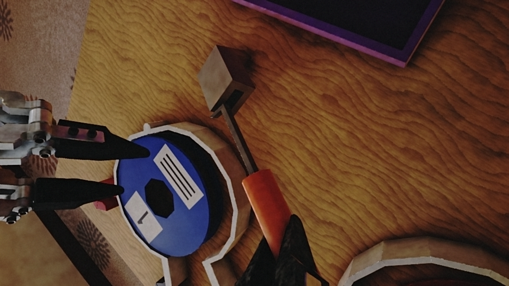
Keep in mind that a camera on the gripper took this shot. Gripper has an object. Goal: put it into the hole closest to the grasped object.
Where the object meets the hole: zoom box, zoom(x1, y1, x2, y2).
zoom(150, 60, 280, 190)
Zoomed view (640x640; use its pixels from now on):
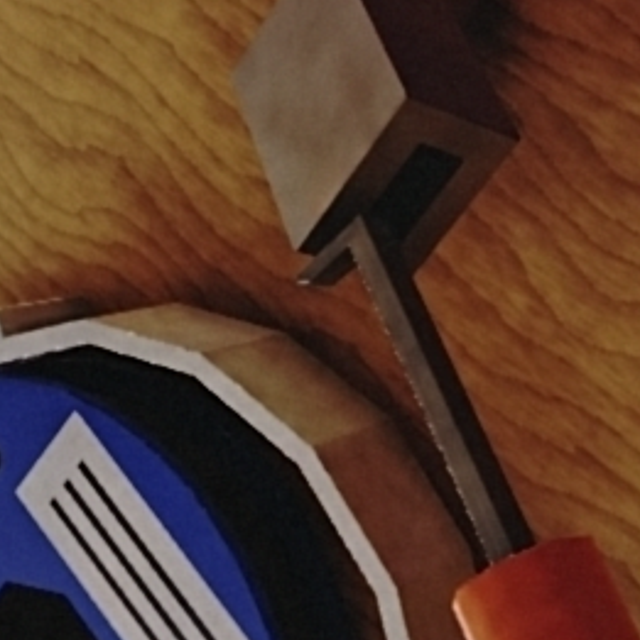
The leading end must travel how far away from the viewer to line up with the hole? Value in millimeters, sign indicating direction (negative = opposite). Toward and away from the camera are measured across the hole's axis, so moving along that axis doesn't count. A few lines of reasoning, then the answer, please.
Leading end at x=338, y=246, hole at x=407, y=197
Gap along the axis ≈ 1.7 mm
Pushed straight in, it lands at x=335, y=237
Its miss has a component of 9.5 px away from the viewer
Scale that way ≈ 5.39 px/mm
Offset = 9.5 / 5.39 = 1.8 mm
Answer: -1.8
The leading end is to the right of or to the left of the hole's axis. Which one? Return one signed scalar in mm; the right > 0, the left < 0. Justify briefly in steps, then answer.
Leading end at x=338, y=246, hole at x=407, y=197
Gap along the axis ≈ 1.7 mm
Pushed straight in, it lands at x=335, y=237
Its miss has a component of 82.4 px to the left
Scale that way ≈ 7.63 px/mm
Offset = 82.4 / 7.63 = 10.8 mm
Answer: -10.8
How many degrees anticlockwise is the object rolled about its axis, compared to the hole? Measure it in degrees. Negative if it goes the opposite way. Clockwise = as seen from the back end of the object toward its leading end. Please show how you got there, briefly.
Across its leading end, its midline runs from x=305, y=276 to x=373, y=214
Matched to the hole, that would run from x=309, y=277 to x=369, y=214
So it's rolled about 6° clockwise
Answer: -6
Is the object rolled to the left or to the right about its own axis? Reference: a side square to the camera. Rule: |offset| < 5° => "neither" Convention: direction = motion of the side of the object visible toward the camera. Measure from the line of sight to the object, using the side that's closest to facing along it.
left
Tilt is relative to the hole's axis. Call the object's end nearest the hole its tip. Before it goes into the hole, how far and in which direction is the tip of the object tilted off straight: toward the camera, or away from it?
15° toward the camera
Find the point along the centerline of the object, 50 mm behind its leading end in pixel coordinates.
x=491, y=589
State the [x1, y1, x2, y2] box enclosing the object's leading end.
[291, 211, 386, 278]
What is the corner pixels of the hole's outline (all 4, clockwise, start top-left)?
x=419, y=142, x=465, y=159, x=396, y=248, x=351, y=235
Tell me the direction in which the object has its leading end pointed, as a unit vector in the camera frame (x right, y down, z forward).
[-0.41, -0.85, 0.33]
